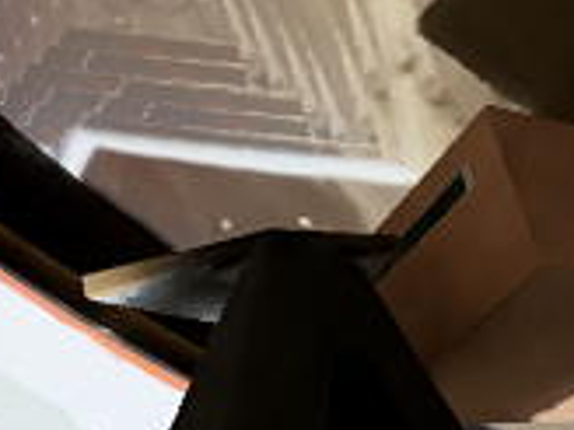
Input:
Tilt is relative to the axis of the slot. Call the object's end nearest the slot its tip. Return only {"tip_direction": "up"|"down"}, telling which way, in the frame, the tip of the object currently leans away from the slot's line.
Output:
{"tip_direction": "up"}
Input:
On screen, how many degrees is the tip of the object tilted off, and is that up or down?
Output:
10.2°, up
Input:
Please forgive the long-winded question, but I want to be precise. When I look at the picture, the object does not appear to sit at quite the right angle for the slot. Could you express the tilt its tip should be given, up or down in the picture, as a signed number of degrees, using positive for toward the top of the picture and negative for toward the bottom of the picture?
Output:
-10.2°
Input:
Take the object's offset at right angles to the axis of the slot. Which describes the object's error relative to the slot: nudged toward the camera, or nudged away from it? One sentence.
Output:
It's nudged away from the camera.
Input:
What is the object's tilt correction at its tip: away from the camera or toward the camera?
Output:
The tip needs 5.1° toward the camera.
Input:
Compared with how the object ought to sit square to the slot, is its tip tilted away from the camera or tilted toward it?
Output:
Away from the camera
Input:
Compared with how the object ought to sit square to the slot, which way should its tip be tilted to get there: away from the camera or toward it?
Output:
Toward it
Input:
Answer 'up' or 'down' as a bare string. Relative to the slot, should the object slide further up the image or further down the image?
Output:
up
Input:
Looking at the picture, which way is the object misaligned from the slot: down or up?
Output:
Down
